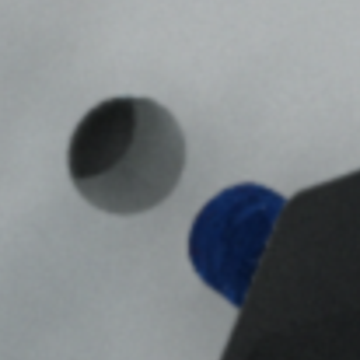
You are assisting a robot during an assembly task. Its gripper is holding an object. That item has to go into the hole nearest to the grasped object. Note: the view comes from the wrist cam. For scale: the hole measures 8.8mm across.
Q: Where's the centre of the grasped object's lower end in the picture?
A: x=237, y=235
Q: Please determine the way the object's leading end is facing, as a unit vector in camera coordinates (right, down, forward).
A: [-0.46, -0.28, 0.85]
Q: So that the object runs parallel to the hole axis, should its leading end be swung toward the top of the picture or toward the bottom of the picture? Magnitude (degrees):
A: 5 degrees down
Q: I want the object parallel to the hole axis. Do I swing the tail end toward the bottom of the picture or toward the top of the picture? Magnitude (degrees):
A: 5 degrees up
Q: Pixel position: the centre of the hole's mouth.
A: x=127, y=155
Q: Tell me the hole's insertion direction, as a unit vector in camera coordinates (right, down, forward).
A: [-0.35, -0.21, 0.91]
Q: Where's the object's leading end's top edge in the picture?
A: x=239, y=179
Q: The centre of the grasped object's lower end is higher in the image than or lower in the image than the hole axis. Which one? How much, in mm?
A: 3.3 mm lower
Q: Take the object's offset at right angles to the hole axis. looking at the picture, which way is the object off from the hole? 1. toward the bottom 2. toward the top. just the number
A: 1
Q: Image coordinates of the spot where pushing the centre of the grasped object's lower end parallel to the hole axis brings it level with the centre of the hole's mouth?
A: x=178, y=194
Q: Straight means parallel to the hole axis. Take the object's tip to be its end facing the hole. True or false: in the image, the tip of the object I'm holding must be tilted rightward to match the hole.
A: True
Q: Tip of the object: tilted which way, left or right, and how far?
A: 7° to the left
